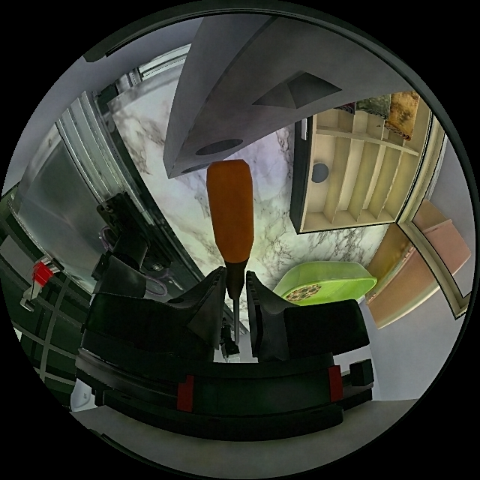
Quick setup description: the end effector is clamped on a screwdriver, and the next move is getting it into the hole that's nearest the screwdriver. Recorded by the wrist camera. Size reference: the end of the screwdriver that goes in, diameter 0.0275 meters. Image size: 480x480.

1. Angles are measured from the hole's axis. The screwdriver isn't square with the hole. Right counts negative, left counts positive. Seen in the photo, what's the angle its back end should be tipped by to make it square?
-12°
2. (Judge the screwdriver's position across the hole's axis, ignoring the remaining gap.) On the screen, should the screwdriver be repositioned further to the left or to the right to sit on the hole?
It should be repositioned further to the left.
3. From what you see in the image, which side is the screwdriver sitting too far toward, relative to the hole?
The right
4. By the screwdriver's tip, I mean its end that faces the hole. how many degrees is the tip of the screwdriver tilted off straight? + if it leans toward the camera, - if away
+8°
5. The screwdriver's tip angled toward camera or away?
toward
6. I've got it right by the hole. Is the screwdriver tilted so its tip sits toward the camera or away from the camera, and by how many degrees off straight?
Tip toward the camera, 8°
